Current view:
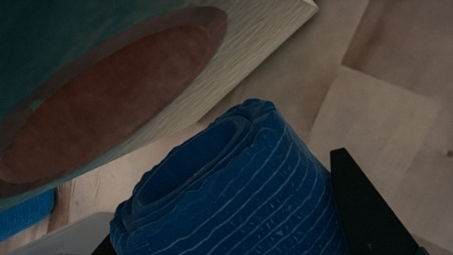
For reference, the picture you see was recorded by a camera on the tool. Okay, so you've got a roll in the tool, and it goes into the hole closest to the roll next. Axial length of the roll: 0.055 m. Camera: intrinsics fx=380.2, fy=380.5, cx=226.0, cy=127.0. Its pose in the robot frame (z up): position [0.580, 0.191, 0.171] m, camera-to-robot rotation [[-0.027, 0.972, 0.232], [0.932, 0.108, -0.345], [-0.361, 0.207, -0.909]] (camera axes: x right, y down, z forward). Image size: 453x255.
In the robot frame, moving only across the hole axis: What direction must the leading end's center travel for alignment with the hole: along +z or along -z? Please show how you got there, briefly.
Move right ≈ -5.1 mm, along [-0.58, 0.60, -0.55]
Move farther from the camera ≈ -0.8 mm, along [0.38, -0.40, -0.83]
z: -5.1 × -0.55 + -0.8 × -0.83 = 3.5 mm
=> +z
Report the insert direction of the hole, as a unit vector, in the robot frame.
[-0.72, -0.69, 0.00]
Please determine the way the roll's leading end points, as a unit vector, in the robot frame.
[-0.78, -0.56, 0.27]
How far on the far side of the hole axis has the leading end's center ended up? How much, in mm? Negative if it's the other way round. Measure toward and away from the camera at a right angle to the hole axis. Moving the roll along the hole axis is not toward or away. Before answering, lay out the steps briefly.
Leading end at (184, 157), hole at (116, 108)
Gap along the axis ≈ 18.5 mm
Pushed straight in, it lands at (135, 96)
Its miss has a component of 0.9 px farther from the camera
Scale that way ≈ 1.23 px/mm
Offset = 0.9 / 1.23 = 0.7 mm
=> 0.7
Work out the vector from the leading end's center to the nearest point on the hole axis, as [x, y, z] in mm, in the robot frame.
[2.6, -2.8, 3.5]
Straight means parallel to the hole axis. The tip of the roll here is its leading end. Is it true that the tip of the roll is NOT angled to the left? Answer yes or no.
no
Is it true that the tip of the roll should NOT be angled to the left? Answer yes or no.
yes
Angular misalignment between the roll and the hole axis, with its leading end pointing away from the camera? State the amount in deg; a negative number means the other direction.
-17
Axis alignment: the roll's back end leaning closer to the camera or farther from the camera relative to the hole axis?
farther
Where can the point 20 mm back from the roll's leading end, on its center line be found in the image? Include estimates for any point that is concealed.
(235, 219)
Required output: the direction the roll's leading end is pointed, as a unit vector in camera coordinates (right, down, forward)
[-0.60, -0.77, -0.23]
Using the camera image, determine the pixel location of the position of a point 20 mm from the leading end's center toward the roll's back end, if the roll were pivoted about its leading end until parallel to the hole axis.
(238, 226)
